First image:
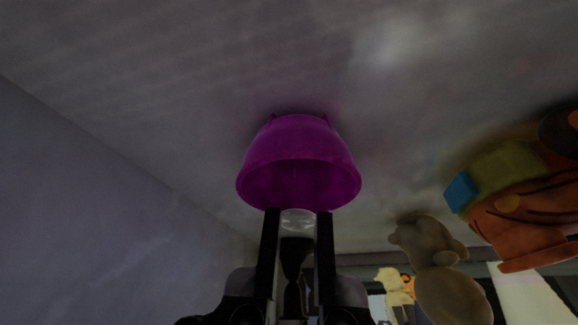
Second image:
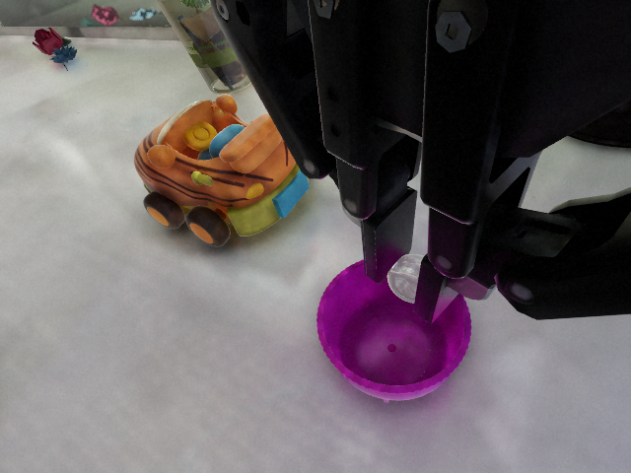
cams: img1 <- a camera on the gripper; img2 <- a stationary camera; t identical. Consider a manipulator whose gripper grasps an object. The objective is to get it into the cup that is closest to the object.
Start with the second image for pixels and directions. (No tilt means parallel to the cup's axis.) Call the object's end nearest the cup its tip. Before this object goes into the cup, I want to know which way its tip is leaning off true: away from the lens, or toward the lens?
Away from the lens

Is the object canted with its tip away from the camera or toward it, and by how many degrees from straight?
Tip away from the camera, 3°

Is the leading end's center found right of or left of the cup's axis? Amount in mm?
Right, 9.4 mm

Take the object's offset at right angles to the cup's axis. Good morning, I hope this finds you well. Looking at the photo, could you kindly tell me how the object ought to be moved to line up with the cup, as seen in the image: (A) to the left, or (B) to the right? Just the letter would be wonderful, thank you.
A

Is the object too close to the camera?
No.

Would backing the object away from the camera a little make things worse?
Yes

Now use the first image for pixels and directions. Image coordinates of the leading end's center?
(297, 215)

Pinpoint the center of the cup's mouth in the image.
(298, 193)

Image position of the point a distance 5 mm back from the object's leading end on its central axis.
(297, 224)

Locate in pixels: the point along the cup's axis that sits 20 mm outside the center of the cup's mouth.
(299, 235)

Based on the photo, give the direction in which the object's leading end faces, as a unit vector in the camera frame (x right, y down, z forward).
[0.07, -0.80, 0.60]

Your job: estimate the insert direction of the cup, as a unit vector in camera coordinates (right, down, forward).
[0.00, -0.81, 0.59]

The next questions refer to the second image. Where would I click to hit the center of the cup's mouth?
(390, 313)

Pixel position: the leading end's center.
(414, 281)

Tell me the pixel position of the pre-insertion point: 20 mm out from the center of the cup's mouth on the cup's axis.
(388, 285)

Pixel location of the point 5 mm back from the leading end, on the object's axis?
(415, 274)

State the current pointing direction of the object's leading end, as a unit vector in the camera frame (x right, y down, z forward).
[0.15, 0.61, 0.77]

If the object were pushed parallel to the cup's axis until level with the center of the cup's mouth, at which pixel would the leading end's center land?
(414, 287)

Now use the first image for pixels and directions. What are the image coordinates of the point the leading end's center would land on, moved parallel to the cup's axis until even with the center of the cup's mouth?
(297, 206)
